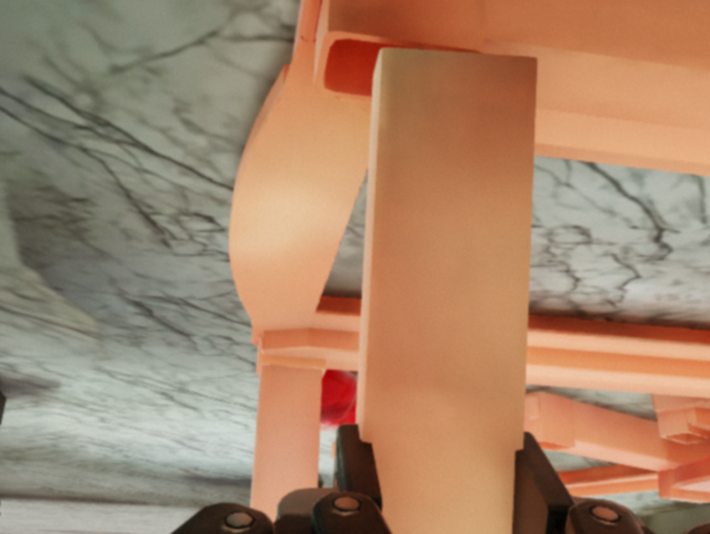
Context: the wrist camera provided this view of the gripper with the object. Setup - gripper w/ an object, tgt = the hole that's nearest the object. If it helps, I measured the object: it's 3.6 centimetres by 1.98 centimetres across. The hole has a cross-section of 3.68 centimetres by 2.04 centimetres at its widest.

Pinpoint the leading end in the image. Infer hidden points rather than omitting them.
(451, 68)
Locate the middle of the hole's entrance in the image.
(396, 73)
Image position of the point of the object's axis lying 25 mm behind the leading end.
(447, 173)
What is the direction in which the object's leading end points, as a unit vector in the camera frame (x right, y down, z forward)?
[0.05, -1.00, 0.06]
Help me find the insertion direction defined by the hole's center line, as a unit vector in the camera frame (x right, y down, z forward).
[0.03, -0.92, 0.39]
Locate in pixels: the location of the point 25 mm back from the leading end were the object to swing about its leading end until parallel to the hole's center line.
(455, 157)
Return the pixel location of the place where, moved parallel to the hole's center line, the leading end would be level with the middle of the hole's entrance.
(450, 40)
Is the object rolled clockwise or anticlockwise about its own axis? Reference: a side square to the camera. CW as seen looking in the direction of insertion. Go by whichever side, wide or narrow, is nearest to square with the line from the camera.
Clockwise
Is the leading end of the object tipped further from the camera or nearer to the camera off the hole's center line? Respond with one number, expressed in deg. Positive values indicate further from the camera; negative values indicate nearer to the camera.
-19
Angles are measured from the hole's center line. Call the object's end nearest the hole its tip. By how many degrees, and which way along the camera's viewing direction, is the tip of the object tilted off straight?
19° toward the camera
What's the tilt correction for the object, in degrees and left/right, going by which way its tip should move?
4° left
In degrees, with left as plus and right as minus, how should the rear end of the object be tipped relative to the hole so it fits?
-4°
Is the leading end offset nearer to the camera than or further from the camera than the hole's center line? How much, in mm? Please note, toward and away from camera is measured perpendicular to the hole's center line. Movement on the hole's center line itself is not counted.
10.5 mm nearer
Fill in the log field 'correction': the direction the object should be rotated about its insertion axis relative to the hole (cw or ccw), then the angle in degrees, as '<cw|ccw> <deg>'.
cw 6
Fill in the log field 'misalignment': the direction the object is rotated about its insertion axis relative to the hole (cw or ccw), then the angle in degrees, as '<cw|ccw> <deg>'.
ccw 6
